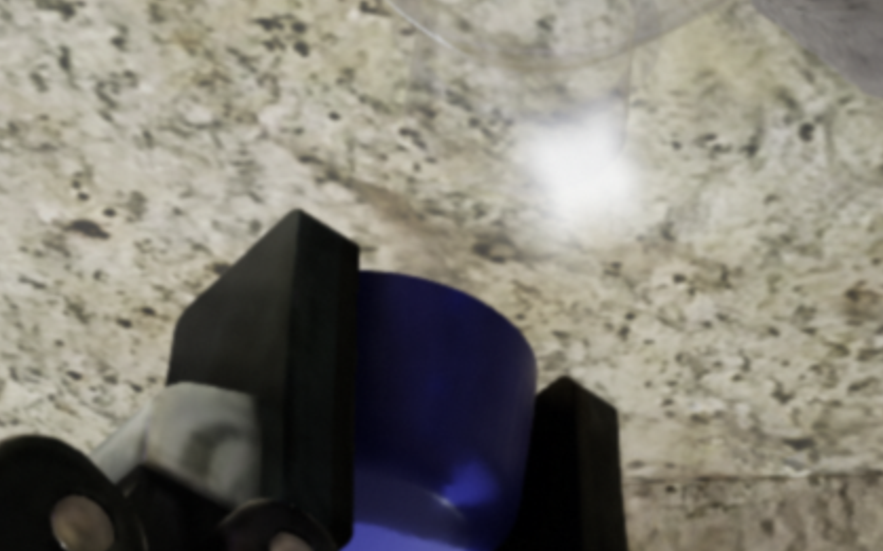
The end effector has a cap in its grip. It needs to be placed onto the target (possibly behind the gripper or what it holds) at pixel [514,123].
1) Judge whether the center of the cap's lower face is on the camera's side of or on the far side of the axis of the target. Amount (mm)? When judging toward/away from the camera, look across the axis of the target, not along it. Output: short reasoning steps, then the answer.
Leading end at (390, 356), target at (514, 123)
Gap along the axis ≈ 29.6 mm
Pushed straight on, it lands at (426, 145)
Its miss has a component of 34.1 px away from the camera
Scale that way ≈ 5.77 px/mm
Offset = 34.1 / 5.77 = 5.9 mm
=> Far side, 5.9 mm
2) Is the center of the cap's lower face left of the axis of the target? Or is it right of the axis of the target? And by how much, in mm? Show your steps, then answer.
Leading end at (390, 356), target at (514, 123)
Gap along the axis ≈ 29.6 mm
Pushed straight on, it lands at (426, 145)
Its miss has a component of 83.9 px left
Scale that way ≈ 8.76 px/mm
Offset = 83.9 / 8.76 = 9.6 mm
=> Left, 9.6 mm
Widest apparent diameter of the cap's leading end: 297 px
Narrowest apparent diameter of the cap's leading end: 161 px
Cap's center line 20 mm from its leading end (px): (360, 524)
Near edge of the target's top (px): (528, 44)
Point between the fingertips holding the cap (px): (402, 354)
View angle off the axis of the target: 48°
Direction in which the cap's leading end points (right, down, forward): [0.14, -0.80, 0.59]
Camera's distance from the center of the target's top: 19.4 cm
